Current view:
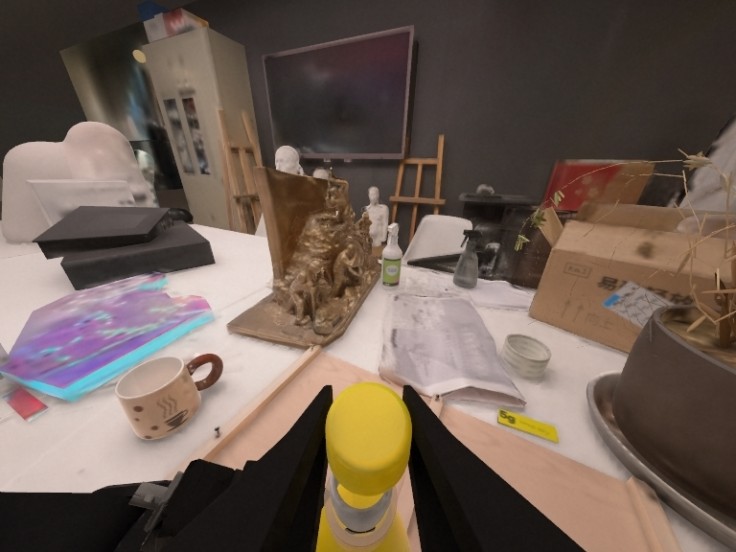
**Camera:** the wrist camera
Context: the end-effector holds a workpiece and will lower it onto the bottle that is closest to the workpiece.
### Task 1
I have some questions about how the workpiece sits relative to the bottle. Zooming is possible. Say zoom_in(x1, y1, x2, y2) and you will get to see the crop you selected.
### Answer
zoom_in(250, 370, 420, 540)
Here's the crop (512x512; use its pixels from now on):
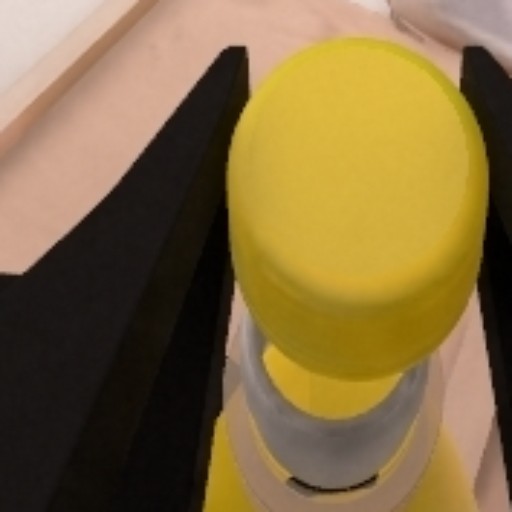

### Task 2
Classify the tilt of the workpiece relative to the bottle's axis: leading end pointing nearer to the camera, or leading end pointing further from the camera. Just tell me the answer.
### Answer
further

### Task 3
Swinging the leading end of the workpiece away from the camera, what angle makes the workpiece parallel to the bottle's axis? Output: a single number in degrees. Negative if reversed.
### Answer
-7

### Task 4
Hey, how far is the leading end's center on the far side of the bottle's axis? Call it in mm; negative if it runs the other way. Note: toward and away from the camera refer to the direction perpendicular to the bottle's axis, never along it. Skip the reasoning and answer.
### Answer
0
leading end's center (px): [356, 222]
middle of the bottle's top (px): [335, 315]
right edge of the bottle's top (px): [426, 317]
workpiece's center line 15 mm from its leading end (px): [358, 160]
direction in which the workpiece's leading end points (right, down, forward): [-0.01, 0.85, 0.53]
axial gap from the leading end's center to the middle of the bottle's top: 21 mm
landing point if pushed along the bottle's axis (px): [353, 315]
